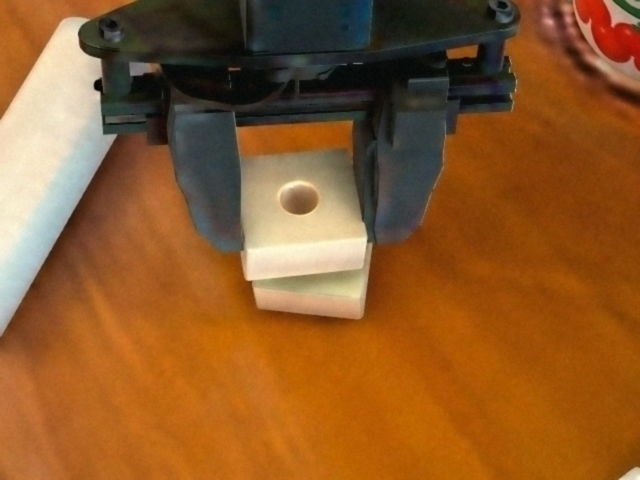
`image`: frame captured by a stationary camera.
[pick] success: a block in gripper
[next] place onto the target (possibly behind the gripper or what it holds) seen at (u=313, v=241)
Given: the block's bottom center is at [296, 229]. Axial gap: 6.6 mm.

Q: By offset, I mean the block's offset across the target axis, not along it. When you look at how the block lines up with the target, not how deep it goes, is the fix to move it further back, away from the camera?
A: No
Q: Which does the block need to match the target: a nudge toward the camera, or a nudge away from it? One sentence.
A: It needs a nudge toward the camera.
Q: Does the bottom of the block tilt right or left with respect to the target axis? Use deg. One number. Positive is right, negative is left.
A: -7
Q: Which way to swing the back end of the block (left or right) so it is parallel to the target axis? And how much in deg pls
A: 7 deg left
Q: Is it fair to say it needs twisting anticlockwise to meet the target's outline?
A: No
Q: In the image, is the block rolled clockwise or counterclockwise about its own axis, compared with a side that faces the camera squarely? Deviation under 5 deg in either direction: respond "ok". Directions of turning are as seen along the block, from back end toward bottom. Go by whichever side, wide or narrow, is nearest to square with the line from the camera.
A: Counterclockwise
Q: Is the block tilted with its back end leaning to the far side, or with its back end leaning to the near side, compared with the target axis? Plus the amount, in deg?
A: 8 deg to the far side
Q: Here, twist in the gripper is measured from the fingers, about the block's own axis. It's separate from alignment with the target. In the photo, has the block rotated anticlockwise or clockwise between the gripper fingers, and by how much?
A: It has rotated 3° anticlockwise between the fingers.
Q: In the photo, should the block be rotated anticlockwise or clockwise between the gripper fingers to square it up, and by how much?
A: It should be rotated 3° clockwise between the fingers.
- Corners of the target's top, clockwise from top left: [267, 186], [375, 197], [361, 299], [250, 287]
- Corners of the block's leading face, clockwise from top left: [230, 189], [344, 178], [363, 269], [244, 282]
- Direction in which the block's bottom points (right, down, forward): [-0.06, 0.56, 0.83]
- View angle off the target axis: 25 deg
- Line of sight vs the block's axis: 34 deg
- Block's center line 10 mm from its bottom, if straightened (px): [293, 212]
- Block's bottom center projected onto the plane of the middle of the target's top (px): [297, 239]
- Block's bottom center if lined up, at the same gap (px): [312, 231]
